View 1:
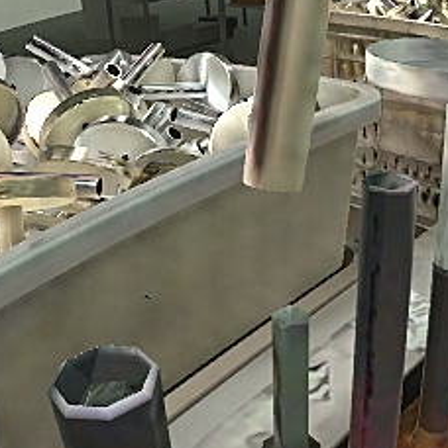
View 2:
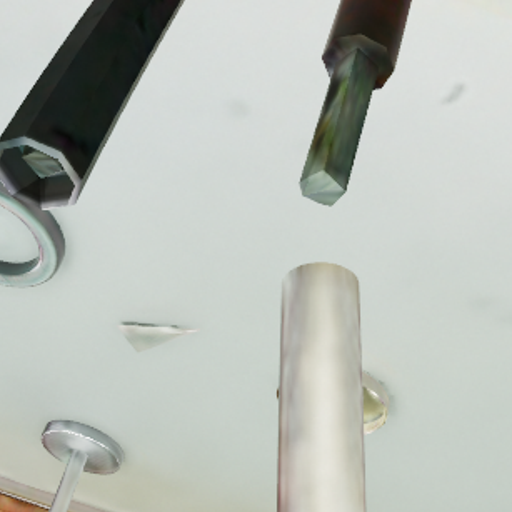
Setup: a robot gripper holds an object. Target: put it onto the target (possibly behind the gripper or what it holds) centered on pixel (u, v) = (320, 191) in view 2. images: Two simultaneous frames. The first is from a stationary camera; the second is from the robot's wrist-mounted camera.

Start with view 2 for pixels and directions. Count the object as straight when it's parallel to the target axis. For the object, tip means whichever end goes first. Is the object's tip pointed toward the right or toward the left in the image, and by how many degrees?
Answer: Toward the left, 13.2°
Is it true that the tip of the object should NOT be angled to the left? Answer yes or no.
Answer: yes
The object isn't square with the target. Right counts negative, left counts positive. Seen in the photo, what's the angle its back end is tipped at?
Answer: -13.2°
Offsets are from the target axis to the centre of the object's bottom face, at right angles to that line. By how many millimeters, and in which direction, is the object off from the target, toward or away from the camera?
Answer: 7.4 mm toward the camera
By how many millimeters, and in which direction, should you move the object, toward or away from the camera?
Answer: 7.4 mm away from the camera
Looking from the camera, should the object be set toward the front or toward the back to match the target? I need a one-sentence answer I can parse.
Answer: It should be set toward the back.
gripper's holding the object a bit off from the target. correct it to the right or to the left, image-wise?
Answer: to the left
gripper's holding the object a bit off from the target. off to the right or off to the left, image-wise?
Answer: to the right
